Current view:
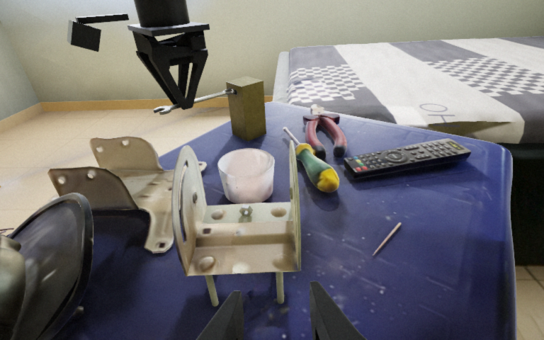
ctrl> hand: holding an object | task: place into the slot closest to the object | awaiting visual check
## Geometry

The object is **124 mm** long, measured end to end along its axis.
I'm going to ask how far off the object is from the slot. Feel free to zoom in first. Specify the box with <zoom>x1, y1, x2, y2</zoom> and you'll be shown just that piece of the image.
<zoom>160, 30, 260, 130</zoom>
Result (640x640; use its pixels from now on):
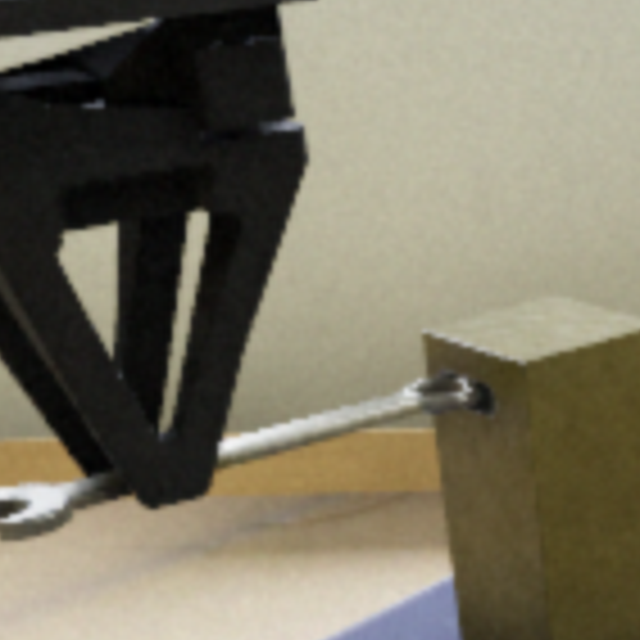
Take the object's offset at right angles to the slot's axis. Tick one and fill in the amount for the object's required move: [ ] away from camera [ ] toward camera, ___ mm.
Away from camera, 4 mm
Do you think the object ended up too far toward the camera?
Yes
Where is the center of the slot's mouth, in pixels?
x=467, y=393
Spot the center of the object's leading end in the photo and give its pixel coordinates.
x=472, y=385
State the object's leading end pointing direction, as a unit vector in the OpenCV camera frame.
[0.76, -0.37, 0.53]
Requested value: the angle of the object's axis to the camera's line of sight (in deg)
59°
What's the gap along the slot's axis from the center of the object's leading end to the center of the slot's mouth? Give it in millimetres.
1 mm
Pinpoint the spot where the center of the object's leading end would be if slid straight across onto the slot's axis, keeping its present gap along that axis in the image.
x=465, y=394
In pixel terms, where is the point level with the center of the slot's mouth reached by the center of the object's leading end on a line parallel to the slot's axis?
x=474, y=385
